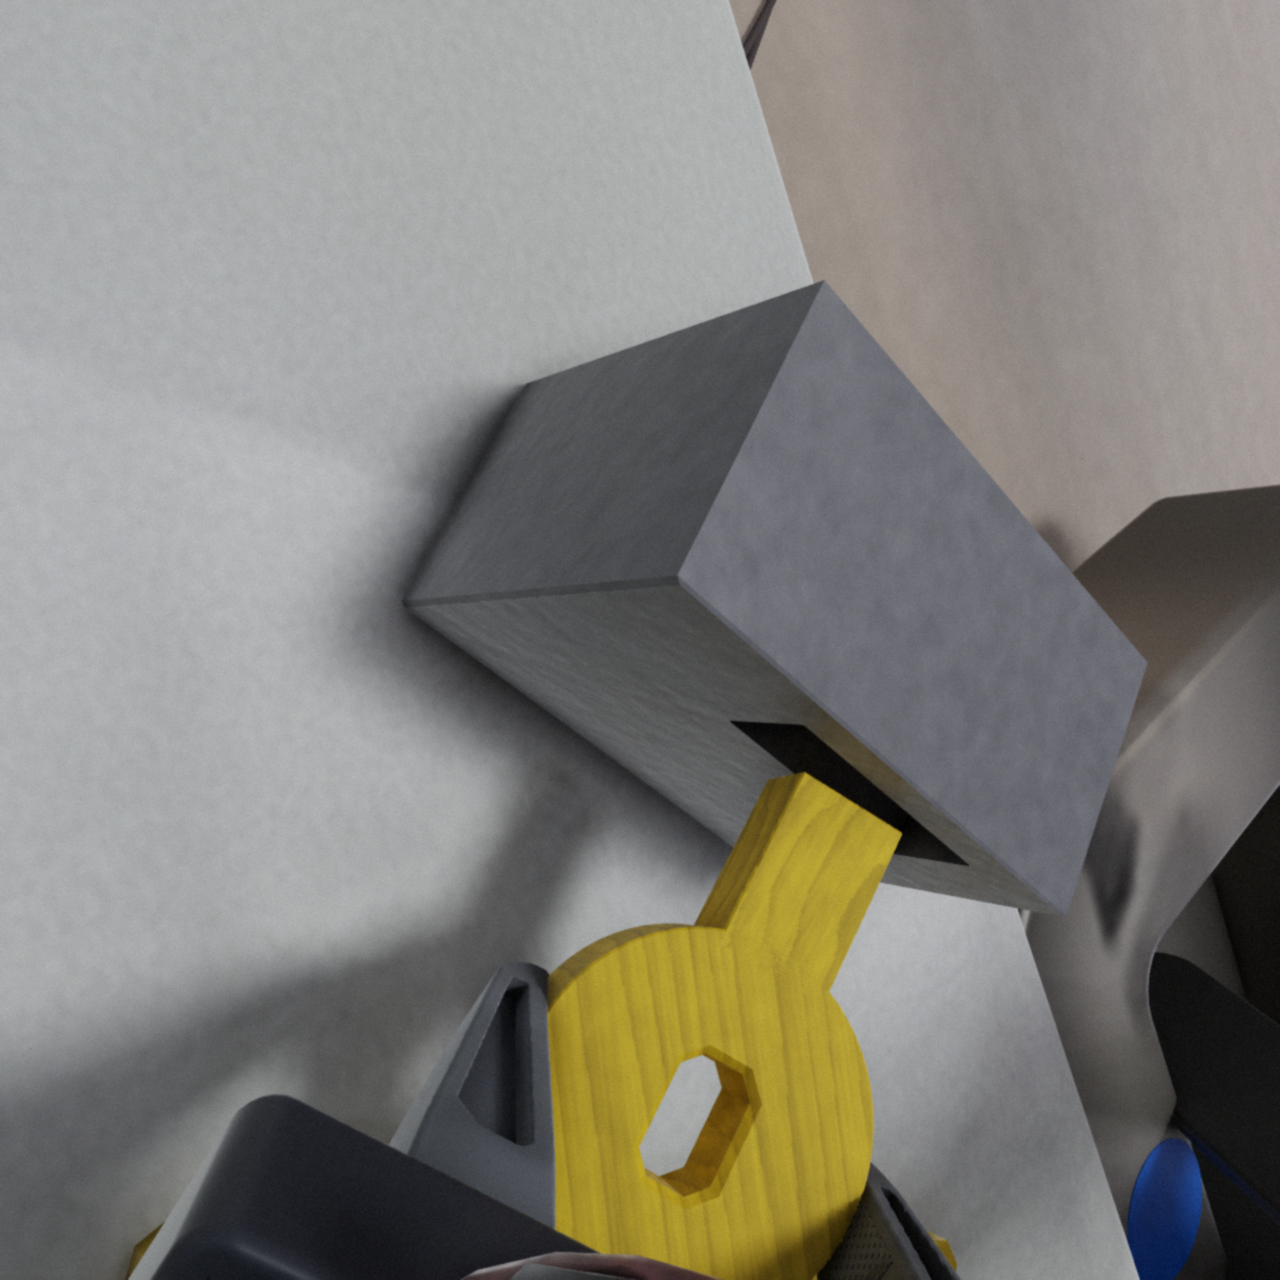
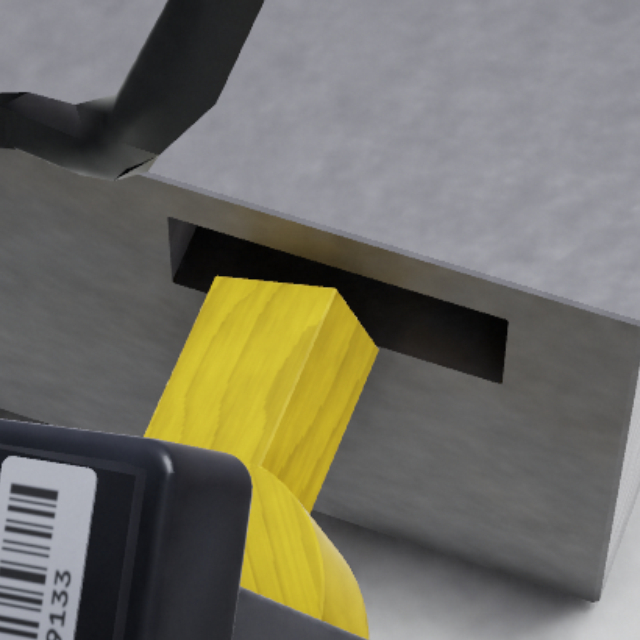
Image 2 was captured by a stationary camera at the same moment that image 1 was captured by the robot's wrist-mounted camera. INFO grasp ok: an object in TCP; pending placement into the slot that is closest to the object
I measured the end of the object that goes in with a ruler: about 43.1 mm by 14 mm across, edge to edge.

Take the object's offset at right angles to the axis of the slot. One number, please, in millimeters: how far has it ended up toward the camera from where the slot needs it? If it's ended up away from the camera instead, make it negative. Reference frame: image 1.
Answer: +3.2 mm
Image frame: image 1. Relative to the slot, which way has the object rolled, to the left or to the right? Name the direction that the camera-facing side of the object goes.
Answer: left
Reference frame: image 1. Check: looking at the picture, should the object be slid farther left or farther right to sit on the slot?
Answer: Farther right
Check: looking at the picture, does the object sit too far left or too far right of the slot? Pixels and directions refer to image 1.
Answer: Too far left
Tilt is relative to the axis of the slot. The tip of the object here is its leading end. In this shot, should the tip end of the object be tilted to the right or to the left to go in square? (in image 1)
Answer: It should be tilted to the left.
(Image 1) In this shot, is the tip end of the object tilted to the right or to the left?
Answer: It's tilted to the right.
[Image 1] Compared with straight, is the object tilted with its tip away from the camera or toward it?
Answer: It's tilted with its tip toward the camera.
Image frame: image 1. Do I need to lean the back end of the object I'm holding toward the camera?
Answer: Yes.
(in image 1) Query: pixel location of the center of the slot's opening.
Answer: (853, 795)
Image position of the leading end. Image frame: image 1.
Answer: (833, 804)
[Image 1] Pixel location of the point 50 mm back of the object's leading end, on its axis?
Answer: (682, 1116)
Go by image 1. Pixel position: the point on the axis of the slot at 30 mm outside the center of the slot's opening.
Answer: (780, 976)
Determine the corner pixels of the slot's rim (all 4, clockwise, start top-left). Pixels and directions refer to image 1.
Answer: (728, 720), (803, 724), (970, 866), (894, 854)
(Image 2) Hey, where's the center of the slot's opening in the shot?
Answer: (335, 300)
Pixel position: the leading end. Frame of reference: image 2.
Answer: (297, 312)
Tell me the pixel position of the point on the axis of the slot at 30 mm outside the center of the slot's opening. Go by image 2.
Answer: (252, 498)
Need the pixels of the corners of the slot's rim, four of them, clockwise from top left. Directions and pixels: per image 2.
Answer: (167, 216), (508, 320), (502, 384), (172, 282)
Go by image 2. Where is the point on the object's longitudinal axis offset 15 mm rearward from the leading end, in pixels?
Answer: (253, 412)
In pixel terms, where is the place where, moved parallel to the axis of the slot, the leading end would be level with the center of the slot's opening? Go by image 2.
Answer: (307, 289)
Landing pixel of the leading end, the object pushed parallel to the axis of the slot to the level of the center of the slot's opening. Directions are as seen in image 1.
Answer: (842, 784)
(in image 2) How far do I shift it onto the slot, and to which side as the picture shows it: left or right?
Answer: 3.9 mm to the right
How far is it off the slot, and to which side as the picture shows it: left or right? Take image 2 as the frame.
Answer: 3.9 mm to the left
